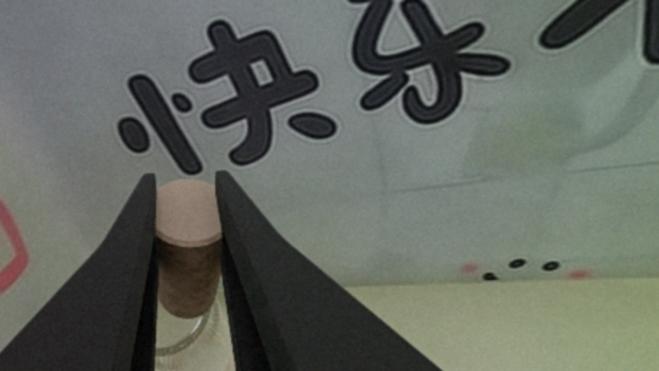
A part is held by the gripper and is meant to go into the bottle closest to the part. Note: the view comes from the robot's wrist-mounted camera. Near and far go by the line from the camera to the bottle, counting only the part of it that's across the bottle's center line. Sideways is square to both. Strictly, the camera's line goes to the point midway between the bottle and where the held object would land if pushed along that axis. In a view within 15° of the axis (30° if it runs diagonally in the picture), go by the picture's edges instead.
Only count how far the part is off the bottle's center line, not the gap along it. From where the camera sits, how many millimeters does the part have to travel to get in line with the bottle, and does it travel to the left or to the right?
6.6 mm, to the left

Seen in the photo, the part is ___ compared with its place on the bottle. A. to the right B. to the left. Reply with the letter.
A

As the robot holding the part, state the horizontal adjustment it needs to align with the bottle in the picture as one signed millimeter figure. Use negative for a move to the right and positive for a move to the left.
+6.6 mm

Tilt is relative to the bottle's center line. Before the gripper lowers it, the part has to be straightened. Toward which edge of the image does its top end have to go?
Left
